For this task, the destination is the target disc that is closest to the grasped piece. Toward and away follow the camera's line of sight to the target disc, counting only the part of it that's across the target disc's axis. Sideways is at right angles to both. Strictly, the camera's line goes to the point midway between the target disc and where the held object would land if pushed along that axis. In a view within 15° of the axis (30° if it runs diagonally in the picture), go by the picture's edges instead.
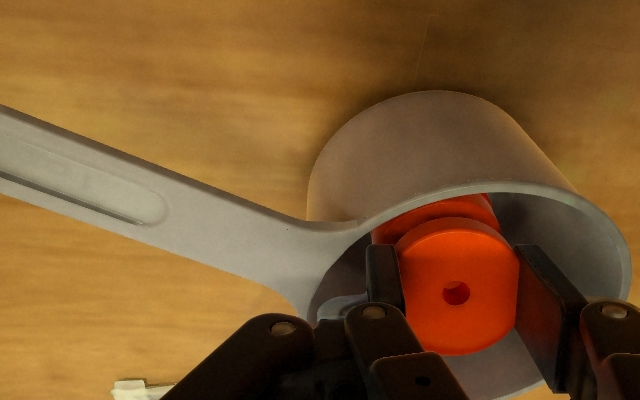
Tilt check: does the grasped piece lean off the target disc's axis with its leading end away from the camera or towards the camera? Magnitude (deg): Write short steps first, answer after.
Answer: Leading end at [449, 278]
10 mm back along its center line: [455, 295]
If it were straight, that would be at [458, 305]
The difference has a component of 8.5 px towards the camera
At about 2.5 px/mm, that's 8.5 / 2.5 = 3.4 mm
Its back end leans asin(3.4 / 10) = 20° that way, so its leading end points away from the camera
=> away, 20°
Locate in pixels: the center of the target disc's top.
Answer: [439, 252]
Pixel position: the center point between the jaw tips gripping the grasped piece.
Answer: [450, 276]
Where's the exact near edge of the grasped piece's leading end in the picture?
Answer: [428, 219]
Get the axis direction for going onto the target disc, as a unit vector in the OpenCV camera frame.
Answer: [-0.08, -0.61, 0.79]
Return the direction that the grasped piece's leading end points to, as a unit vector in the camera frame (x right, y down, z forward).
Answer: [0.04, -0.32, 0.95]
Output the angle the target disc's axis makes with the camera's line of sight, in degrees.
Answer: 45°
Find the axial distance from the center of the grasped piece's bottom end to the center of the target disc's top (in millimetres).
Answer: 10.8 mm
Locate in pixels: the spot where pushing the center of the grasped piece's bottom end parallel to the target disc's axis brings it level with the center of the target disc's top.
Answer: [440, 252]
